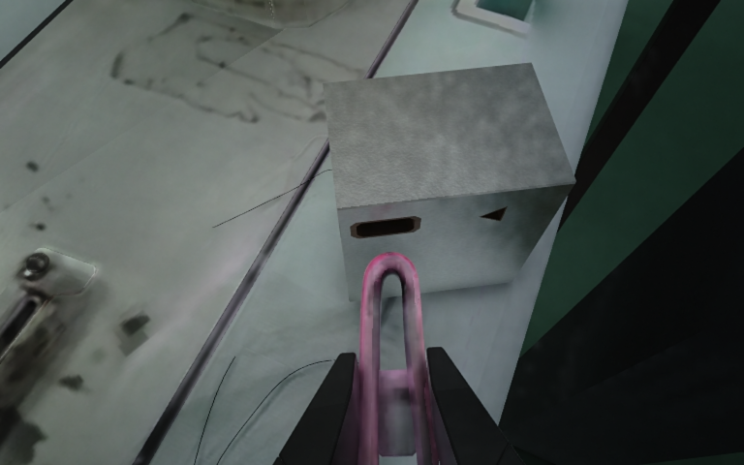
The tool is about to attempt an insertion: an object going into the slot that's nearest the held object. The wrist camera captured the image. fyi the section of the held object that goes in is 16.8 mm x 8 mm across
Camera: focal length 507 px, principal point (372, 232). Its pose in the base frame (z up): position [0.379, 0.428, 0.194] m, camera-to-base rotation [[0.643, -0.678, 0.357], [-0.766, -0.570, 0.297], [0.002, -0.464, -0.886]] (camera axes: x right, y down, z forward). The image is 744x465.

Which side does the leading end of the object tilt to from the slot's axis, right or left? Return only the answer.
Right

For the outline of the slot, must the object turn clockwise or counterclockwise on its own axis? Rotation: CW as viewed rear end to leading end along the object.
Clockwise

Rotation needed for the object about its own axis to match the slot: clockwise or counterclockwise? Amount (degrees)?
Clockwise, 5 degrees

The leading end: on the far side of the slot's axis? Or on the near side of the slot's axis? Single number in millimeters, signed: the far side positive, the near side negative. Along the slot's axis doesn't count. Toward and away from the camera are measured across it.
2

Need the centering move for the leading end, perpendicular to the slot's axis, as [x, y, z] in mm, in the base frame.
[-0.1, 0.1, 1.6]

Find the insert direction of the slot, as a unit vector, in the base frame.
[0.68, 0.74, 0.00]

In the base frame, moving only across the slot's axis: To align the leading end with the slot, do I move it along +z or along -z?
+z

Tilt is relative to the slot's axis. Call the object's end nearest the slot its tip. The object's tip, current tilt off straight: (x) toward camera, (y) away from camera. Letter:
y

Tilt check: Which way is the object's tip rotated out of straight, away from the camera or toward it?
The tip is rotated 4° away from the camera.

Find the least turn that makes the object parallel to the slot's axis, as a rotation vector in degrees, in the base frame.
[2, -2, 6]

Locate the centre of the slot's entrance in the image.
(385, 227)

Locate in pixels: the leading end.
(390, 255)

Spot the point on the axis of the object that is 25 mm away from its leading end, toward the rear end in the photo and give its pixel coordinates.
(393, 338)

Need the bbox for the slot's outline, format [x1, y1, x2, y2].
[356, 218, 414, 236]

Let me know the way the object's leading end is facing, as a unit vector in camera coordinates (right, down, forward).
[-0.02, -0.86, 0.51]

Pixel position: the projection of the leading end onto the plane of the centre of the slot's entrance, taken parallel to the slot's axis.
(386, 230)
